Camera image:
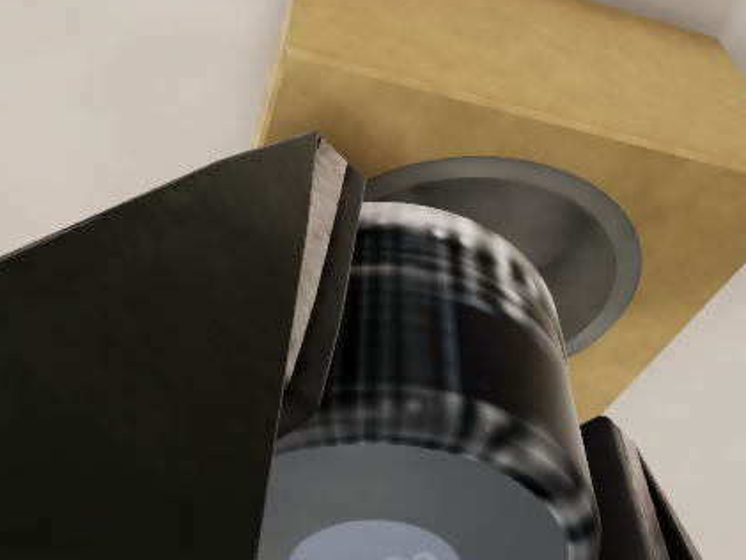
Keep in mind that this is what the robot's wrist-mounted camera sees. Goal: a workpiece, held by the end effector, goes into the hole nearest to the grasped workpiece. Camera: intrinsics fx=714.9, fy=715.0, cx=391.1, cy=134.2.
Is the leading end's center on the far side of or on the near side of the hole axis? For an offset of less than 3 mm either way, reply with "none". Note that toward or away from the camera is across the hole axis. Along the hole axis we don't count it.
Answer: near side
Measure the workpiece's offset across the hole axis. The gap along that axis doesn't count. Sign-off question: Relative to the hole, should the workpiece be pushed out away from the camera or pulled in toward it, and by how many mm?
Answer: Out away from the camera, 7.2 mm
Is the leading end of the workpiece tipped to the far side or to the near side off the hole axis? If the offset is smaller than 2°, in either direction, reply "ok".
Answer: far side
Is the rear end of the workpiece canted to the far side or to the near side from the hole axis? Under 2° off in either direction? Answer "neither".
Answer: near side
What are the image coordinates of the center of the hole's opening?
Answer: (462, 288)
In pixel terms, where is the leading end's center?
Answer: (379, 345)
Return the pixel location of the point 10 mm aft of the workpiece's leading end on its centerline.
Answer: (377, 440)
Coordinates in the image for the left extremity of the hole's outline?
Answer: (311, 296)
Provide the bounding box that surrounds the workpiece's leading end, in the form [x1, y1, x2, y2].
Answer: [203, 198, 556, 462]
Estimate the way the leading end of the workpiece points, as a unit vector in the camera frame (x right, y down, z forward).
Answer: [0.00, -0.47, 0.88]
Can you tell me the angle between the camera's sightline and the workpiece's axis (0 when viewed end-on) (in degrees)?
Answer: 45
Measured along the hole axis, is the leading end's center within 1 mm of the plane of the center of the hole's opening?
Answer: no
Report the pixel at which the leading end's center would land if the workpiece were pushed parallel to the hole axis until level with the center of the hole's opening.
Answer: (379, 248)
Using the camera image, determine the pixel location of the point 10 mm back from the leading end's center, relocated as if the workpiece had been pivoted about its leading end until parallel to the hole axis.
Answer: (379, 454)
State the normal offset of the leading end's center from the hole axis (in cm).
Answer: 1.11
